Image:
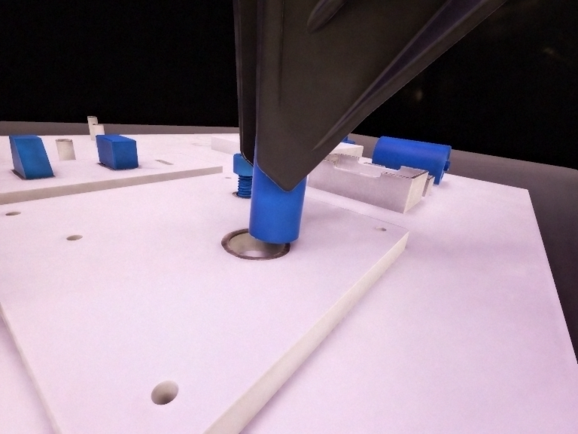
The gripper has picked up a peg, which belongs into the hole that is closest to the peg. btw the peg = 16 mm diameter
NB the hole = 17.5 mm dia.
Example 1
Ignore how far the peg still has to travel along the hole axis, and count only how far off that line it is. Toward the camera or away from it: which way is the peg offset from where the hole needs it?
Away

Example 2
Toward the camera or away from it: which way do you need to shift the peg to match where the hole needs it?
Toward

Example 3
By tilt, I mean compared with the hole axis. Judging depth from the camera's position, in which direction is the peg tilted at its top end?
Away from the camera's position

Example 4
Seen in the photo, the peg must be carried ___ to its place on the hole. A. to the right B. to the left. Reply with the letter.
B

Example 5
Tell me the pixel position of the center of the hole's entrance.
[256, 242]

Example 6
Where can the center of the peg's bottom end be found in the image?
[273, 233]

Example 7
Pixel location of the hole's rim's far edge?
[258, 230]

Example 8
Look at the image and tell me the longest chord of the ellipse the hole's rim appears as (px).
57

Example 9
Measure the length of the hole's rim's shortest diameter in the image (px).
26

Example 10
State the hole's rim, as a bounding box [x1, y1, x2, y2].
[228, 230, 284, 257]

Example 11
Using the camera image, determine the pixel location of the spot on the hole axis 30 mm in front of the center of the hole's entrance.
[262, 145]

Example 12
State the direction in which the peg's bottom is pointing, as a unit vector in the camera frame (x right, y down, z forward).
[-0.12, 0.94, 0.31]

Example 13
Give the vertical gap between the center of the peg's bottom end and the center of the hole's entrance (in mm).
3

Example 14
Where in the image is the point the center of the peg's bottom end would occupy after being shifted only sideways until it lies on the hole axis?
[257, 234]

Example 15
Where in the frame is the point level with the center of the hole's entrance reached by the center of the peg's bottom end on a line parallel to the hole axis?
[273, 242]

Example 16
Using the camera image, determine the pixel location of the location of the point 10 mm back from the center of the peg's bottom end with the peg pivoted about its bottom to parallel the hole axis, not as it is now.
[276, 204]
